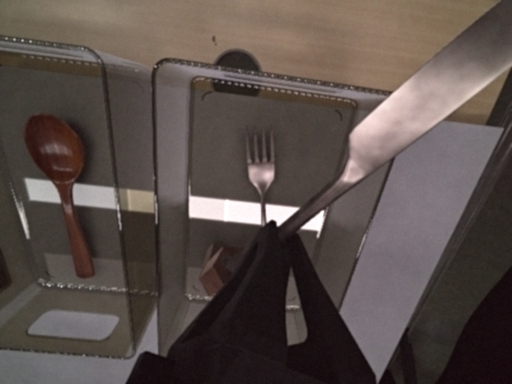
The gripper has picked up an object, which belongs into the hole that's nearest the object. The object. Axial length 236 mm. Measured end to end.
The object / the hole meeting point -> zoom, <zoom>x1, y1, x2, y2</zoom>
<zoom>190, 220, 290, 320</zoom>
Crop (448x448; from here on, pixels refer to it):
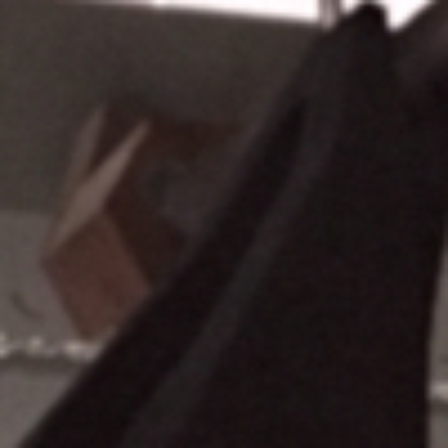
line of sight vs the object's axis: 33°
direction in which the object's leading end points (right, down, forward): [-0.50, 0.58, 0.64]
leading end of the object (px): (191, 225)
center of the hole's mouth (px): (201, 206)
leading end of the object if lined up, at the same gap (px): (206, 203)
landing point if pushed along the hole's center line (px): (186, 228)
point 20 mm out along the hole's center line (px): (242, 177)

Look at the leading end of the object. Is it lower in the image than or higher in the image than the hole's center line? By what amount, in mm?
4.0 mm lower

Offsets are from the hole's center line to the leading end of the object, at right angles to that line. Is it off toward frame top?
No

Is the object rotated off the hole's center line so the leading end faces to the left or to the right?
left

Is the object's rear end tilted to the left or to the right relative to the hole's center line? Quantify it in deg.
7° right
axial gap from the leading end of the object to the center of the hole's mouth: 2.7 mm

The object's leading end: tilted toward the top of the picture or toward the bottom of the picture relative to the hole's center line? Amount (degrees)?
9° down
